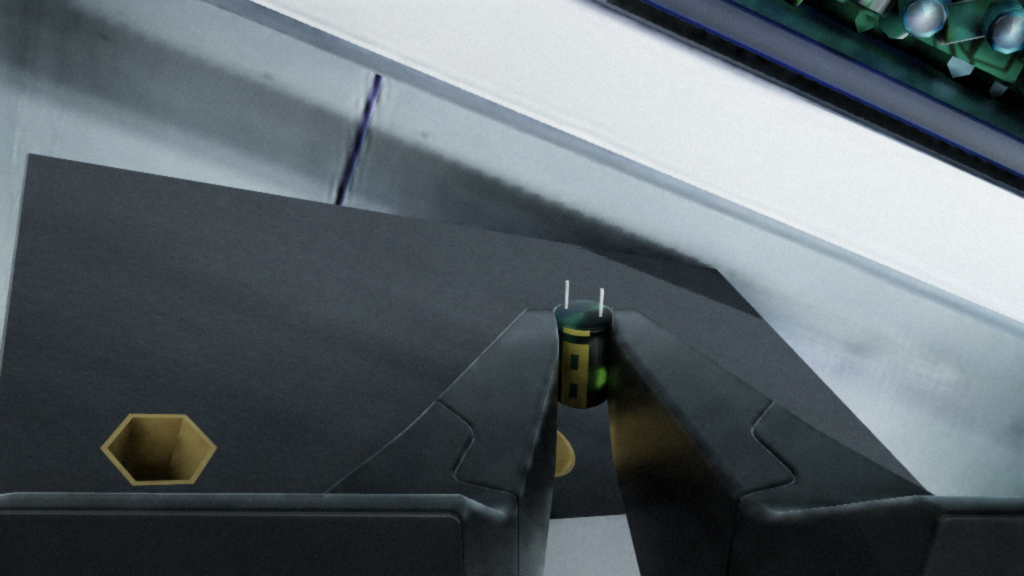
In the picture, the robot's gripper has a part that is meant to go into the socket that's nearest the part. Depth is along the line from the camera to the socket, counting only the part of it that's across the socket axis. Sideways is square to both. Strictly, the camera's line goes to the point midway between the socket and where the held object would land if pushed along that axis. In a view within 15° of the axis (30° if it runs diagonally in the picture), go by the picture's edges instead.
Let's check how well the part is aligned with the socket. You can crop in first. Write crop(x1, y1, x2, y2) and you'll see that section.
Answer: crop(340, 156, 760, 576)
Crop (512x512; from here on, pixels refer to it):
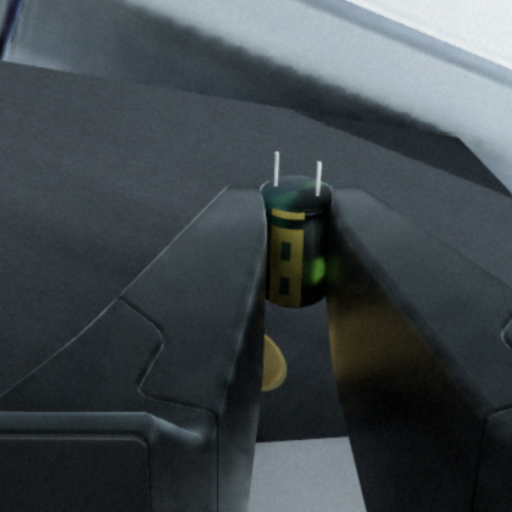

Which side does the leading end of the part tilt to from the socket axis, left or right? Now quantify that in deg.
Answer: Right, 23°

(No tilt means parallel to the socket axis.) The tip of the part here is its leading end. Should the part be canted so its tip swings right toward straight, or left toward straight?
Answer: Left

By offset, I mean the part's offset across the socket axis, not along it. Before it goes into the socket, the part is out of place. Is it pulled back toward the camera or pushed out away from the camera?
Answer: Pulled back

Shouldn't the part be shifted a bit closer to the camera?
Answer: No
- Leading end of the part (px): [292, 290]
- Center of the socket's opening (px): [241, 353]
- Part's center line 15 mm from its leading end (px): [297, 176]
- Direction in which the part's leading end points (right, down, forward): [0.00, 0.89, 0.45]

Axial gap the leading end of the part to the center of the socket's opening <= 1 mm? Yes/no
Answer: No
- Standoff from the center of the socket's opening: 15.7 mm
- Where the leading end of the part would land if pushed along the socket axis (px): [237, 381]
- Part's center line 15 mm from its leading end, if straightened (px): [352, 190]
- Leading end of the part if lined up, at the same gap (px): [294, 264]
